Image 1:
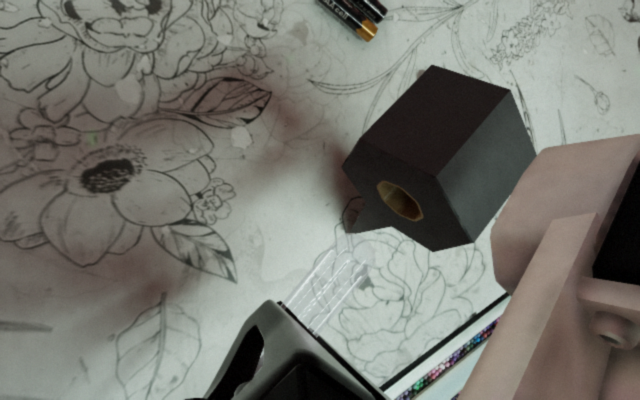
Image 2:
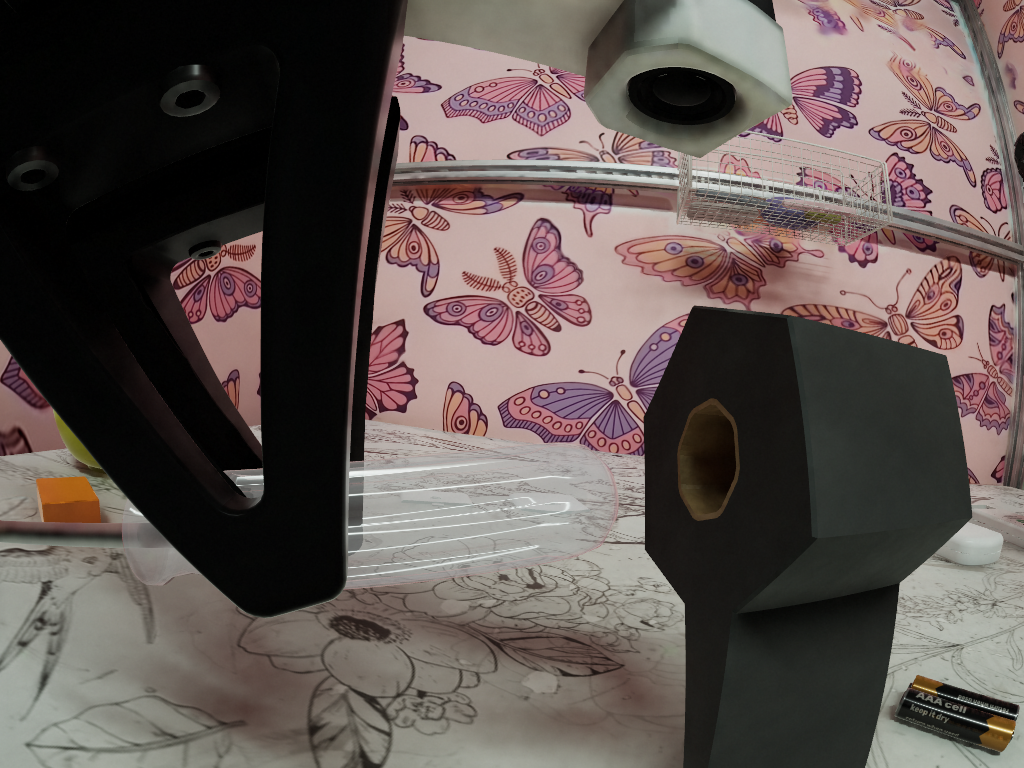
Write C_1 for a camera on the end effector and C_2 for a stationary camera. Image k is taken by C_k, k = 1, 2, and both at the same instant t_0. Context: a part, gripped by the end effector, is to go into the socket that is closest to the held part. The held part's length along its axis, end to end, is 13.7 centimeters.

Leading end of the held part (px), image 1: (366, 239)
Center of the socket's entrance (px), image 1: (399, 201)
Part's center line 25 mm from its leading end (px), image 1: (324, 289)
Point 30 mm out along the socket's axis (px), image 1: (349, 258)
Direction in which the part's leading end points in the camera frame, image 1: [0.65, -0.75, 0.08]
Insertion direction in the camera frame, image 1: [0.67, -0.69, 0.28]
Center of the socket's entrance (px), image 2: (705, 460)
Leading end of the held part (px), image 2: (609, 492)
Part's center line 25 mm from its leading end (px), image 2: (452, 516)
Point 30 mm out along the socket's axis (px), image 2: (539, 450)
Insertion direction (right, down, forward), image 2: [0.99, 0.10, 0.14]
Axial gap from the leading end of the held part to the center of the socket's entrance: 19 mm
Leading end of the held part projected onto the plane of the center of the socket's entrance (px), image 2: (709, 495)
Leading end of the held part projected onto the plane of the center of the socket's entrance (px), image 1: (395, 206)
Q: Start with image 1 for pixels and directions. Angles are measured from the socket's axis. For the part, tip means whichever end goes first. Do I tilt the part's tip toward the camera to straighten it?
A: No.
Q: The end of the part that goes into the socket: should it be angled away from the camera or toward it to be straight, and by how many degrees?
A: Away from the camera, 12°
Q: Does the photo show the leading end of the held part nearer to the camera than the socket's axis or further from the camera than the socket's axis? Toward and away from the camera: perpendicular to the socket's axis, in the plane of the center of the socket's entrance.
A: Further
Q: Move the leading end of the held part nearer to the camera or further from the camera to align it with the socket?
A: Nearer
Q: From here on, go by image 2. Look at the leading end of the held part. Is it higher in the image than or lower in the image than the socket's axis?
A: Lower
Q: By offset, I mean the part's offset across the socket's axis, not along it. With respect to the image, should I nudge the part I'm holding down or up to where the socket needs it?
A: up
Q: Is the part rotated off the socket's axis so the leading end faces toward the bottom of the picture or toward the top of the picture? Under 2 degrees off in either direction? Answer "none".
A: Up
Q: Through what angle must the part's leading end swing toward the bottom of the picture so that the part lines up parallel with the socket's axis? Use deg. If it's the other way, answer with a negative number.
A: 11
